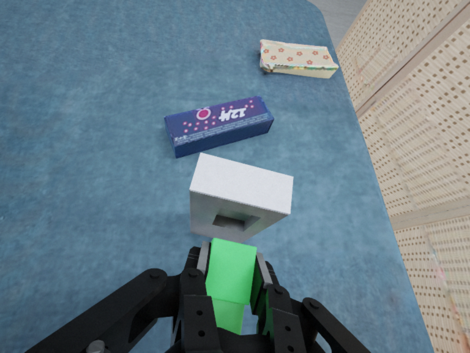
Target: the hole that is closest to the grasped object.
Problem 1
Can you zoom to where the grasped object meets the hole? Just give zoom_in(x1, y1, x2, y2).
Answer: zoom_in(160, 160, 320, 320)
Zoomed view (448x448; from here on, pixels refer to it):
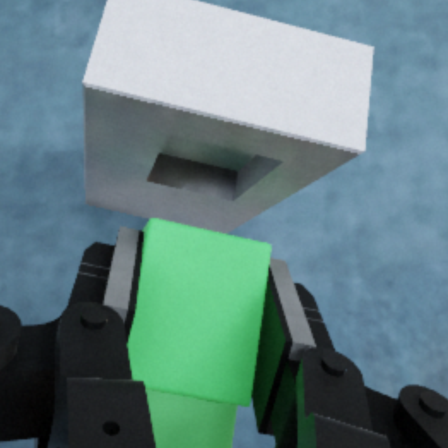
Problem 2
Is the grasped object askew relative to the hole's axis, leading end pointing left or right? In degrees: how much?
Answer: left, 0.2 degrees
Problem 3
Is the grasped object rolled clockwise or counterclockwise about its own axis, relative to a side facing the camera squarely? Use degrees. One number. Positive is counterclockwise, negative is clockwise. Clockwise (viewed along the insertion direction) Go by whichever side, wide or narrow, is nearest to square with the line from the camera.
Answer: -7.6
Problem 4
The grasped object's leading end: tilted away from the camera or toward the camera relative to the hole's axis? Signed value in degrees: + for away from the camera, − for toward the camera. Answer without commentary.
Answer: 0.4
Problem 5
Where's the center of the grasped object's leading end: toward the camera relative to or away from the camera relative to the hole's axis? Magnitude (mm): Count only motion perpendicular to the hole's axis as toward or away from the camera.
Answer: toward, 4.4 mm
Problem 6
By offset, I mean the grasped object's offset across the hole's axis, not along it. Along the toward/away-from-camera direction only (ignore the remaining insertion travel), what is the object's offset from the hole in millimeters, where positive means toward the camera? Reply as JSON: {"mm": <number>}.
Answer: {"mm": 4.4}
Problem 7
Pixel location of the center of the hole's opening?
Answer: (205, 172)
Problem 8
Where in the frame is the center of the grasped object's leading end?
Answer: (191, 243)
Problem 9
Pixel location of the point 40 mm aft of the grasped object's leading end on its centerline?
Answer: (161, 399)
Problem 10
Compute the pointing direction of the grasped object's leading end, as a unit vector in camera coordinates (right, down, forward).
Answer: [0.18, -0.88, 0.43]
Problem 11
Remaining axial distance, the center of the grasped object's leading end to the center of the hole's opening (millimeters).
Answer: 22.3 mm
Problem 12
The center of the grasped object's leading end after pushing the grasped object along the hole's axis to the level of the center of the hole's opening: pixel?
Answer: (206, 169)
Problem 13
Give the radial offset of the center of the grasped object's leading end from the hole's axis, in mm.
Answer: 4.4 mm
